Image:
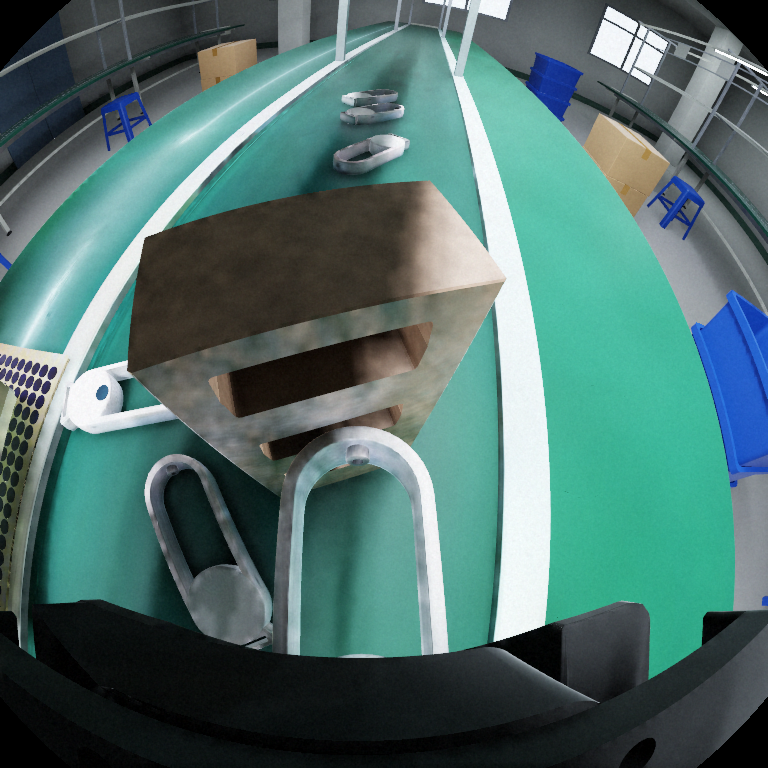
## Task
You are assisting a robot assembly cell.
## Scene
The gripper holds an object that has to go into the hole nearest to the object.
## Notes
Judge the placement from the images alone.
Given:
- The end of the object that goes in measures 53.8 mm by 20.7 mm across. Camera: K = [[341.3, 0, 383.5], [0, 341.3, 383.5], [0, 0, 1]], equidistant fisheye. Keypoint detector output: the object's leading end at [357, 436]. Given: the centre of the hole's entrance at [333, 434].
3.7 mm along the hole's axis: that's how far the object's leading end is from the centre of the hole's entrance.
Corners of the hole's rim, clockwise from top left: [256, 445], [406, 402], [397, 424], [270, 461]

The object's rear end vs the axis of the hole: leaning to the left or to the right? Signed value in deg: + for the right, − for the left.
-17

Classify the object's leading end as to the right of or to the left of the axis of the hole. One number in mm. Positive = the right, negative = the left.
9.0
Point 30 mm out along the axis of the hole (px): [357, 506]
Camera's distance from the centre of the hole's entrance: 13.7 cm
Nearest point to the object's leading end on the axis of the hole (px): [336, 443]
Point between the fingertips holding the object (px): [361, 677]
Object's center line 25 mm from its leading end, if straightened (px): [378, 495]
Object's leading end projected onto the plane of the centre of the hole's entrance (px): [354, 427]
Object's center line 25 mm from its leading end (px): [357, 495]
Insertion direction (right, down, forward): [-0.34, -0.86, 0.39]

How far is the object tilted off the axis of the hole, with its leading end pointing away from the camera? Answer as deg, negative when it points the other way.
14

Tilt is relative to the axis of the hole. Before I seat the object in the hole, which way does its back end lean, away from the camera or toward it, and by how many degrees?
Toward the camera, by 14 degrees.
